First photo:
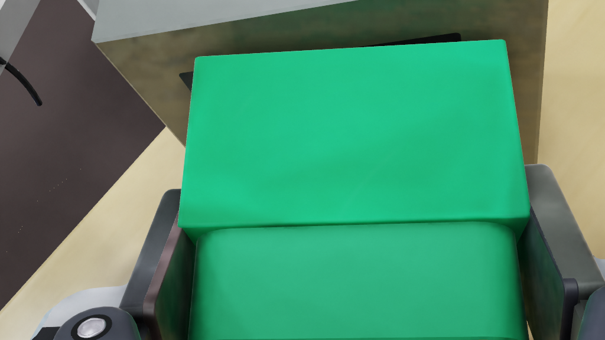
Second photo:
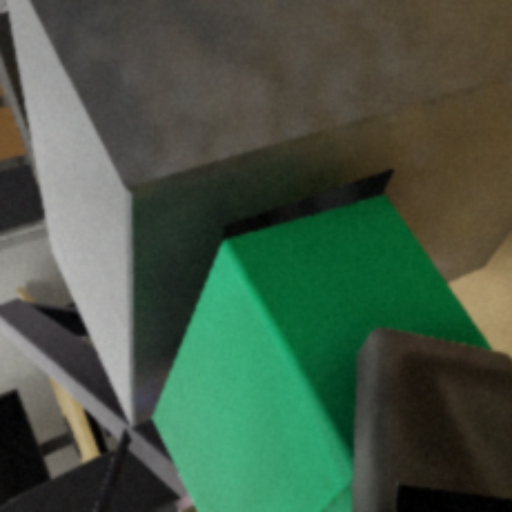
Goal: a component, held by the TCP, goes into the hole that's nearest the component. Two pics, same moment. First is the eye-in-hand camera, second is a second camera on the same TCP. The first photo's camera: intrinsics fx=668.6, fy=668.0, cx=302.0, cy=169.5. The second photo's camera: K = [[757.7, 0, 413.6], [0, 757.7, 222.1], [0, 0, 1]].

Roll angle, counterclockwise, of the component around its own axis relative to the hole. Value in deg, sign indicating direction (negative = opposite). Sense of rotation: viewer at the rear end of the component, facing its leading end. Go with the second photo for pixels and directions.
-9
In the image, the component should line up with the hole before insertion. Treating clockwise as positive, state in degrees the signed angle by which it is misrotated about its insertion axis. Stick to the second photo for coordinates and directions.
+9°
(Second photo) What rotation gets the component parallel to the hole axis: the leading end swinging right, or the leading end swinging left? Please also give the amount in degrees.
right, 1 degree
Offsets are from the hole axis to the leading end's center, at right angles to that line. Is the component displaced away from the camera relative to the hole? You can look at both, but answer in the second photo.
No
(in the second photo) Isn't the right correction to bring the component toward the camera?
No
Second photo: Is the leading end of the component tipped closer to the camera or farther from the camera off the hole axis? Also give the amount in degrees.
0 degrees
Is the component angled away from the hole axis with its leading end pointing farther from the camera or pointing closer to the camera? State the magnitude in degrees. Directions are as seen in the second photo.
0 degrees
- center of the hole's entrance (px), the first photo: [328, 94]
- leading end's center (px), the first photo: [350, 90]
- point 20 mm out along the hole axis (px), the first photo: [327, 167]
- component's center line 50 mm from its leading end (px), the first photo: [354, 313]
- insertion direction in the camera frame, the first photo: [0.03, -0.89, 0.46]
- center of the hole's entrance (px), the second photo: [285, 285]
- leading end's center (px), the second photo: [259, 315]
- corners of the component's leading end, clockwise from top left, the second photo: [222, 239], [388, 193], [282, 363], [150, 419]
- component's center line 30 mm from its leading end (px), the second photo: [341, 458]
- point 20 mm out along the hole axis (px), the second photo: [333, 369]
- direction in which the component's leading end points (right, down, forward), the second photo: [-0.54, -0.77, 0.34]
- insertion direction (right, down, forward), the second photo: [-0.52, -0.78, 0.34]
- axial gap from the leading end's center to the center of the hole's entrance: 0.0068 m
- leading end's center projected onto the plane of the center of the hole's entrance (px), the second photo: [242, 286]
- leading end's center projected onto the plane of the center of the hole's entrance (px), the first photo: [349, 65]
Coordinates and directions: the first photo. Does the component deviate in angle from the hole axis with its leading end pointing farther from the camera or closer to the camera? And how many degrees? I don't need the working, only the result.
closer, 1 degree
